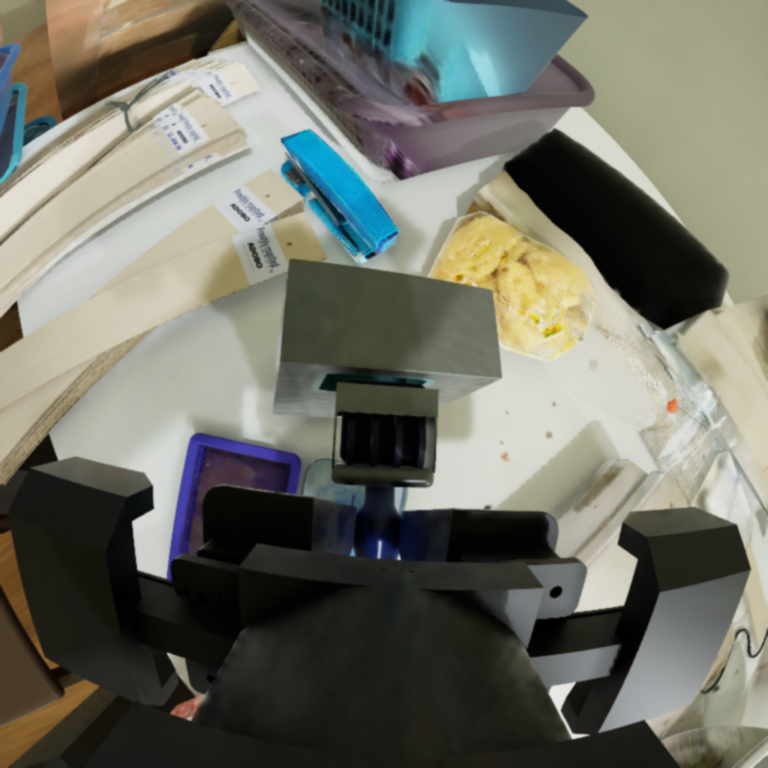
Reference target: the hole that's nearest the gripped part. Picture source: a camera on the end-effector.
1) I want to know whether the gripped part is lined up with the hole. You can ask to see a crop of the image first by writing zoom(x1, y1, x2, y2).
zoom(240, 300, 560, 620)
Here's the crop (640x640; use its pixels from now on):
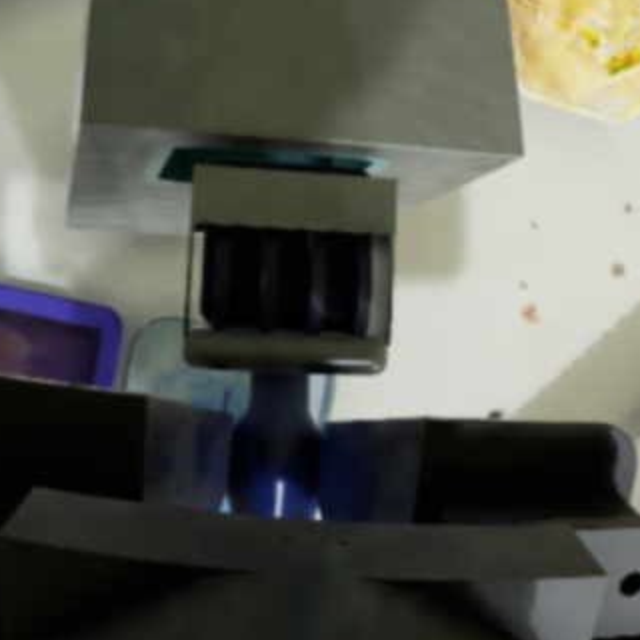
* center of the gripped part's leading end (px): (290, 166)
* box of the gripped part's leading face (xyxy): [212, 154, 373, 177]
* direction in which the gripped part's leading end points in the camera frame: [0.05, -0.98, 0.17]
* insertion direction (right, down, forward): [-0.01, -0.97, 0.26]
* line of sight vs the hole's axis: 75 degrees
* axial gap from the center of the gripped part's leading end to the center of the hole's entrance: 2 mm
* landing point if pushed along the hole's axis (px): (290, 155)
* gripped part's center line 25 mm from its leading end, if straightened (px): (291, 286)
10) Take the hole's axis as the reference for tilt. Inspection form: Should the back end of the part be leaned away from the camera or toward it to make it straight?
The back end should be leaned 5° toward the camera.
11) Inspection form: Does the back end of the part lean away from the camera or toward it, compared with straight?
The back end leans 5° away from the camera.
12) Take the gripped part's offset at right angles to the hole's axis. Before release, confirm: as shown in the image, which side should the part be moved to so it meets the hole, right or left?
Left
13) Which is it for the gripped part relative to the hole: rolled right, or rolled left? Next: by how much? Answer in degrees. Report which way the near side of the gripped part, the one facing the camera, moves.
10 degrees left
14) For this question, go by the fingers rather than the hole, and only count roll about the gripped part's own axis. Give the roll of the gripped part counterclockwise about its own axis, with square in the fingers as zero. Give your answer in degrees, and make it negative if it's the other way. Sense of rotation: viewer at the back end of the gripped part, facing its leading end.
-6
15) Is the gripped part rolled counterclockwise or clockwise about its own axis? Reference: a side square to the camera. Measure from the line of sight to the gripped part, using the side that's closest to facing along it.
clockwise
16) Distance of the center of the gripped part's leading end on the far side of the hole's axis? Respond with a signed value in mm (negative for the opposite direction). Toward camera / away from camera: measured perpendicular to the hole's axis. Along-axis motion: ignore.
-13
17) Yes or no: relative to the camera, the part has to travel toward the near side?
No
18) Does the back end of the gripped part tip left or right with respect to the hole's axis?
left
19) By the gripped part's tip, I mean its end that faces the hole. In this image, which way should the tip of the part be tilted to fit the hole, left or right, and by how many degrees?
Left, 3 degrees
